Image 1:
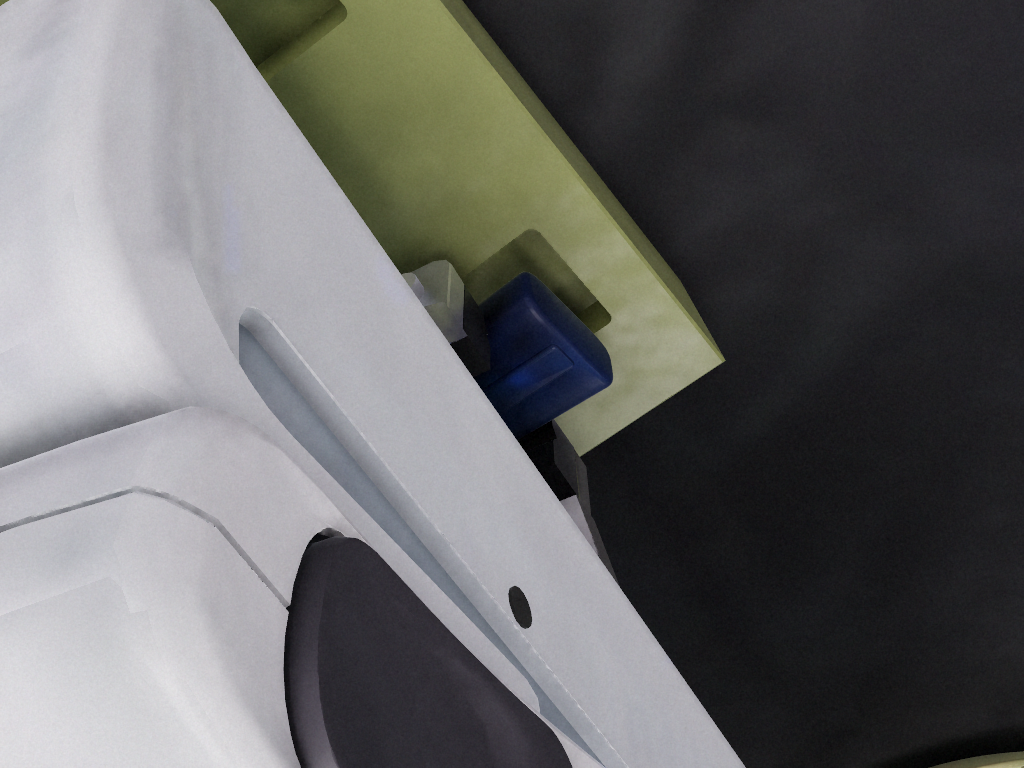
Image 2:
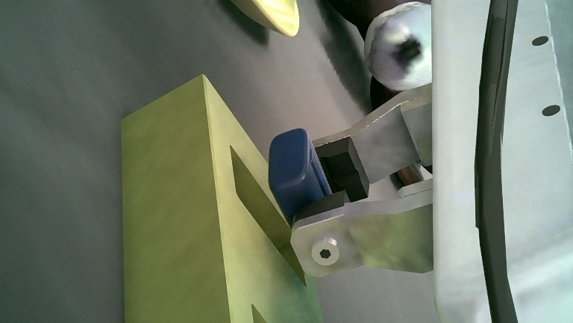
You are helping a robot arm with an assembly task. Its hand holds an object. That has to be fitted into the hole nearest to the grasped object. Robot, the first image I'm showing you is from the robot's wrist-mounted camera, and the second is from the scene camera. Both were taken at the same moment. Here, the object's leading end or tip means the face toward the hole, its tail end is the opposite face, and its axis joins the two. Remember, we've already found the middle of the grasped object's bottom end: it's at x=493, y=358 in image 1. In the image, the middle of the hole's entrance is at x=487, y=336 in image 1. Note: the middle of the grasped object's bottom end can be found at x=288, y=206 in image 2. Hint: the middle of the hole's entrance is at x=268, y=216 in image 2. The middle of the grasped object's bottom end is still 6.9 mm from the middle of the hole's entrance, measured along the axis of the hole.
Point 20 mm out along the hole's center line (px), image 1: x=507, y=400
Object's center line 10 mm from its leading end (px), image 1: x=490, y=390
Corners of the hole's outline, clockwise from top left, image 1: x=356, y=353, x=533, y=225, x=614, y=319, x=446, y=435
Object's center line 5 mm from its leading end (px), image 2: x=303, y=202
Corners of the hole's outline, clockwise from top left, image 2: x=229, y=143, x=297, y=237, x=307, y=291, x=236, y=194
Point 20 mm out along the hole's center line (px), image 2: x=325, y=186
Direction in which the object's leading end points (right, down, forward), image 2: [-0.94, 0.25, 0.24]
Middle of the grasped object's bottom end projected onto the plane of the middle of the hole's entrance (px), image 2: x=268, y=217
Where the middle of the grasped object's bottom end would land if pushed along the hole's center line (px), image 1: x=486, y=337
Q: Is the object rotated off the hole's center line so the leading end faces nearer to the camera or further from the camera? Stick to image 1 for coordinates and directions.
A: Further
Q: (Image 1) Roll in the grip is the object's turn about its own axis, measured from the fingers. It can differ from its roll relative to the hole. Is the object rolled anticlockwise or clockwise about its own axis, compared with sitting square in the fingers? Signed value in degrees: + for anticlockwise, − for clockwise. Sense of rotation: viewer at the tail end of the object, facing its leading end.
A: 13
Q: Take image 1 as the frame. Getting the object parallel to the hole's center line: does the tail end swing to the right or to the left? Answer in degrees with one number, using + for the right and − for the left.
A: 13
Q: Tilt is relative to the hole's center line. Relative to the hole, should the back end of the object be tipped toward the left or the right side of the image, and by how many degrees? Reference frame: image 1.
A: Toward the right side, 13 degrees
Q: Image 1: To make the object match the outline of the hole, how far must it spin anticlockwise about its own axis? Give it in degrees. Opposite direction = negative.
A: -6
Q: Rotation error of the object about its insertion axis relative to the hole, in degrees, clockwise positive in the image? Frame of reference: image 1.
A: -6
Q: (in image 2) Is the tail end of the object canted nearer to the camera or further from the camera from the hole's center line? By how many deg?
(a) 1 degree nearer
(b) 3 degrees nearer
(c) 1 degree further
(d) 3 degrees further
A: b
